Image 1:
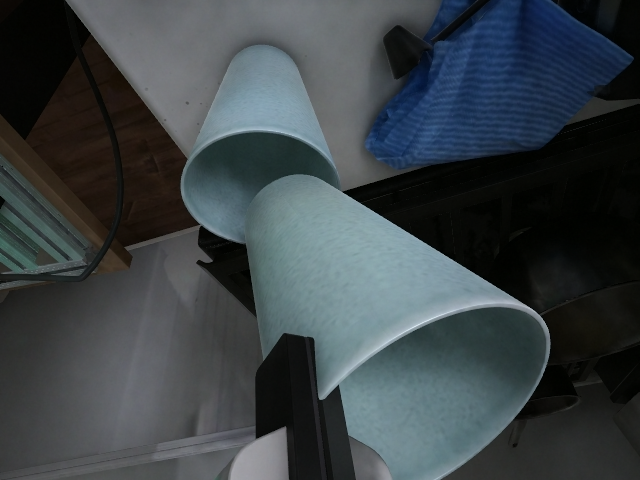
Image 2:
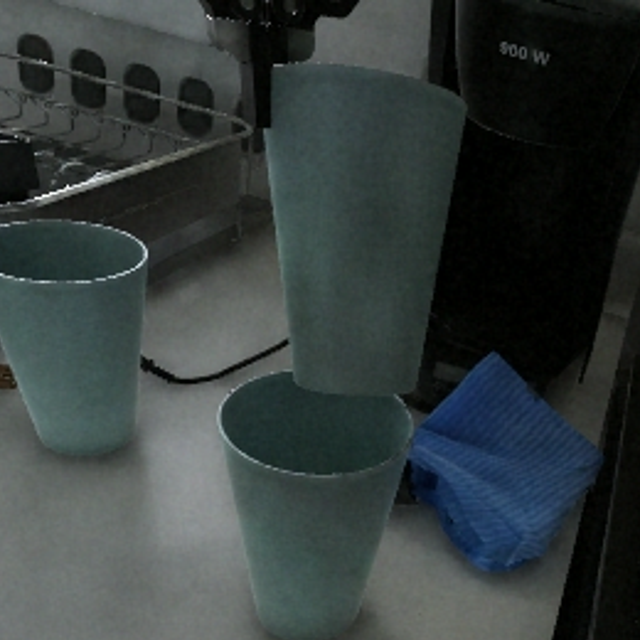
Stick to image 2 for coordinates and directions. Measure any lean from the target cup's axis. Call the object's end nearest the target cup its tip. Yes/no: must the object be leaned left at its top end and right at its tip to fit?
no
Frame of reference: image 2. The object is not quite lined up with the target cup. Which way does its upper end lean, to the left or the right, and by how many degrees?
To the left, 3°
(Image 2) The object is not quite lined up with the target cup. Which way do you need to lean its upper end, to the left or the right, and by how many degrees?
To the right, 3°
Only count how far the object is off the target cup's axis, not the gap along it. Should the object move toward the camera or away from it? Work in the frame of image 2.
toward
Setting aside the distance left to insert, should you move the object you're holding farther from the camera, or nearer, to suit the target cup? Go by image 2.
Nearer
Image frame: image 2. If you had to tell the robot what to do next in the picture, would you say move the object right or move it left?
I'd say move it left.
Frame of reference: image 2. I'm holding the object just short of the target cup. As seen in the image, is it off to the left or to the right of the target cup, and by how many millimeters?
To the right, 15.3 mm
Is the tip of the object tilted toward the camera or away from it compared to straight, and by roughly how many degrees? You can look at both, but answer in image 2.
Toward the camera, 24°
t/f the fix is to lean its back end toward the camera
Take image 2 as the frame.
true
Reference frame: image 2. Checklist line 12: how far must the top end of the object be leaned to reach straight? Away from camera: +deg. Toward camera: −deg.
-24°
